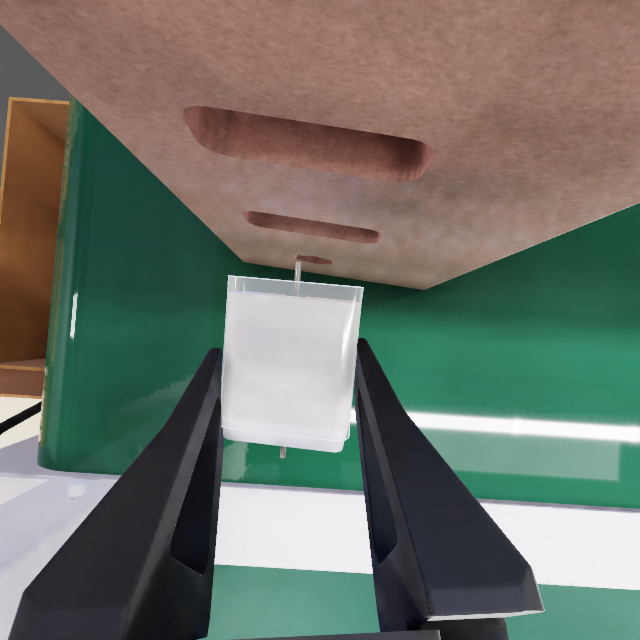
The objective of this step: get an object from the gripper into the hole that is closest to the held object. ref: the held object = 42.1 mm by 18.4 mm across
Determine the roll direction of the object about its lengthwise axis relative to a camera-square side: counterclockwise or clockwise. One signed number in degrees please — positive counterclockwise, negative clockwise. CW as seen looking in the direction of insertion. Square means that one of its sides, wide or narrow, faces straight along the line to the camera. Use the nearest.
9

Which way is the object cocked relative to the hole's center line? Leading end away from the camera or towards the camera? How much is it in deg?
Towards, 6°

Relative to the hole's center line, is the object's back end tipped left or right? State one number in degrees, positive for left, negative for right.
-4

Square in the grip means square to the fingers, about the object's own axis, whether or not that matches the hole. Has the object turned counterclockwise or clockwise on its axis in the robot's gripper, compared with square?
Counterclockwise

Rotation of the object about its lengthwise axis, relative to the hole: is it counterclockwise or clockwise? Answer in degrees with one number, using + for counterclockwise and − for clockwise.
6
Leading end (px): (298, 261)
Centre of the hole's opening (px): (312, 228)
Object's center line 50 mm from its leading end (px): (286, 416)
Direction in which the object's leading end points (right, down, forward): [0.09, -0.99, -0.08]
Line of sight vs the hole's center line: 76°
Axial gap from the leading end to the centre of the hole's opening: 11 mm
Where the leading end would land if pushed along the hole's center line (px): (304, 227)
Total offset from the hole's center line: 3 mm
